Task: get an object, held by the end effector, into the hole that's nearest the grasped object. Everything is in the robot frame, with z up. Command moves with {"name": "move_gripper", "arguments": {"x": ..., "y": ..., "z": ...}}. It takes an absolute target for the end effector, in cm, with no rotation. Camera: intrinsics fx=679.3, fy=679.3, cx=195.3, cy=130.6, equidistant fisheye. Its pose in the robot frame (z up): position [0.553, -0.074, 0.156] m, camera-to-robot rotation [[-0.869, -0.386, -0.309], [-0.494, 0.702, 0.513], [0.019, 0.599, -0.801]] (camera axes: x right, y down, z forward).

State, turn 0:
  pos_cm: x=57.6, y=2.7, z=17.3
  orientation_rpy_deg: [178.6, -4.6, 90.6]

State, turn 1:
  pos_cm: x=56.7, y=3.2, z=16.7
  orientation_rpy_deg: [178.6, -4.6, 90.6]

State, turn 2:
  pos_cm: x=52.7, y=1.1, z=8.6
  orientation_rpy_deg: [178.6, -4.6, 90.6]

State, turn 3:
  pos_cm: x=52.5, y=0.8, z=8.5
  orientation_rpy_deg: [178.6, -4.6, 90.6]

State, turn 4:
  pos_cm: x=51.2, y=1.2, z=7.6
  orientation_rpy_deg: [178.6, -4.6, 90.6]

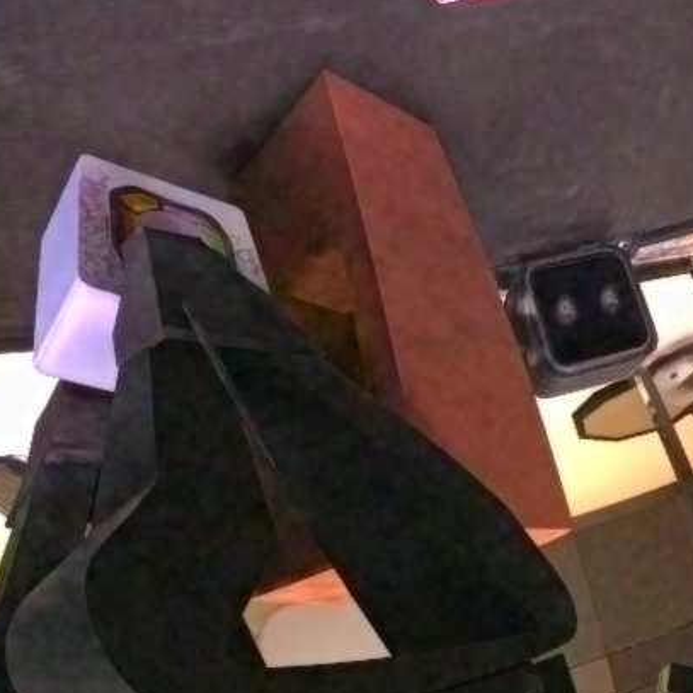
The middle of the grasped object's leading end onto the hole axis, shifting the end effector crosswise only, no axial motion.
{"name": "move_gripper", "arguments": {"x": 51.2, "y": 1.1, "z": 7.8}}

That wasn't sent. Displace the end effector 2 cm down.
{"name": "move_gripper", "arguments": {"x": 51.2, "y": 1.2, "z": 5.6}}
